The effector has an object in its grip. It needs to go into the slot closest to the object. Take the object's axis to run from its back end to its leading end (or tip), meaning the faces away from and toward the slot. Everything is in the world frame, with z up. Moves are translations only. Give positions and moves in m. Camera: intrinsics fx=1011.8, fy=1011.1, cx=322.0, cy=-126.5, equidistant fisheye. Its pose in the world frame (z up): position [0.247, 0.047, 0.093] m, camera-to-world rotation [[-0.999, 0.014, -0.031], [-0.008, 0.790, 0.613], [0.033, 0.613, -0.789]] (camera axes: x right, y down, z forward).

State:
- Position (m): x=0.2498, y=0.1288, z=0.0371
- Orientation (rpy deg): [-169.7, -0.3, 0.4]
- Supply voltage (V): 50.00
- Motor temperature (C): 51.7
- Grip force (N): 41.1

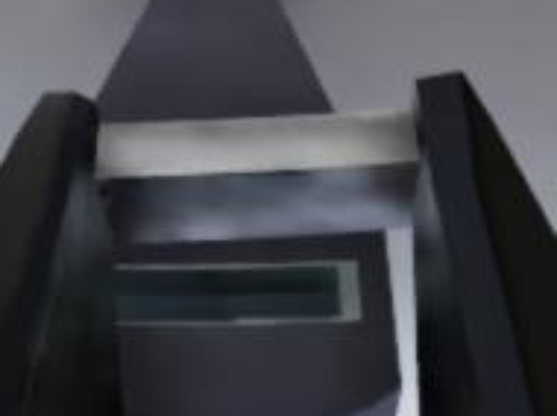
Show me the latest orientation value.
[-169.7, -0.3, 0.4]

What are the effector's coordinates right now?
x=0.2498, y=0.1288, z=0.0371

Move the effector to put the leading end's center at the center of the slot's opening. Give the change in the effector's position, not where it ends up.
x=0.0081, y=0.0214, z=-0.0022
